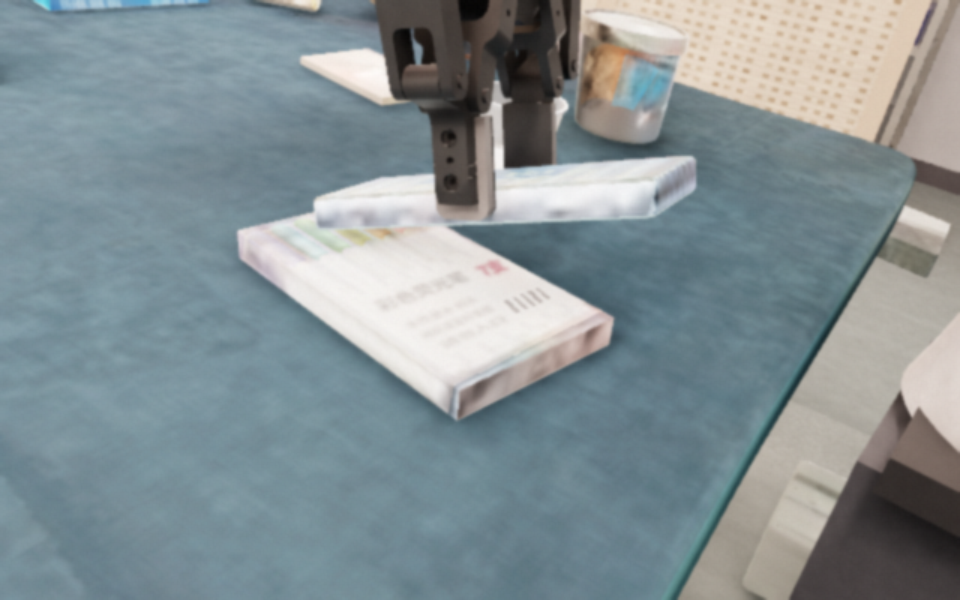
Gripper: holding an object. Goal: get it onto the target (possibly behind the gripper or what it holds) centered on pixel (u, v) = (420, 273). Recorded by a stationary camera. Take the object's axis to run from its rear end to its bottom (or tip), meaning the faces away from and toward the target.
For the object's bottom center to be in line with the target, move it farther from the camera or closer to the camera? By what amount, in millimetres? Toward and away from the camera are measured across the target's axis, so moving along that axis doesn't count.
closer, 5.0 mm
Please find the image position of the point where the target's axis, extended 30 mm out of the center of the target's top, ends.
x=431, y=207
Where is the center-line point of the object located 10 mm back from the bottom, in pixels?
x=496, y=187
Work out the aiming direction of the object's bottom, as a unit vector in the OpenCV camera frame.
[0.13, 0.96, 0.25]
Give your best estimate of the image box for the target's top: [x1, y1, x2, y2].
[227, 192, 615, 390]
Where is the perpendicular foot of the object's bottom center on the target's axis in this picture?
x=431, y=203
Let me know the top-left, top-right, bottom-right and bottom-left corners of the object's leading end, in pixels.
x=313, y=231, x=383, y=206, x=697, y=190, x=659, y=218
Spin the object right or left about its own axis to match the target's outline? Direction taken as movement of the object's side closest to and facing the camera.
left
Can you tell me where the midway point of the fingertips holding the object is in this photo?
x=500, y=194
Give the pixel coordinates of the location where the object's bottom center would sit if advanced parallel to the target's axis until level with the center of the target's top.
x=485, y=279
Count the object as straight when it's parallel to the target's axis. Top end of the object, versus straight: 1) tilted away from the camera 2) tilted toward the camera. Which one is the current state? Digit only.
1
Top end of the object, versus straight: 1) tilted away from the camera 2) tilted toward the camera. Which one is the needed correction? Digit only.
2
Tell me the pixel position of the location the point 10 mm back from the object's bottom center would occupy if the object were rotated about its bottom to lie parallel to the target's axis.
x=504, y=189
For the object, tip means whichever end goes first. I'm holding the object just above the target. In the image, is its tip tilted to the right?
Yes
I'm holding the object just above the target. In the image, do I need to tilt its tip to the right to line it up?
No
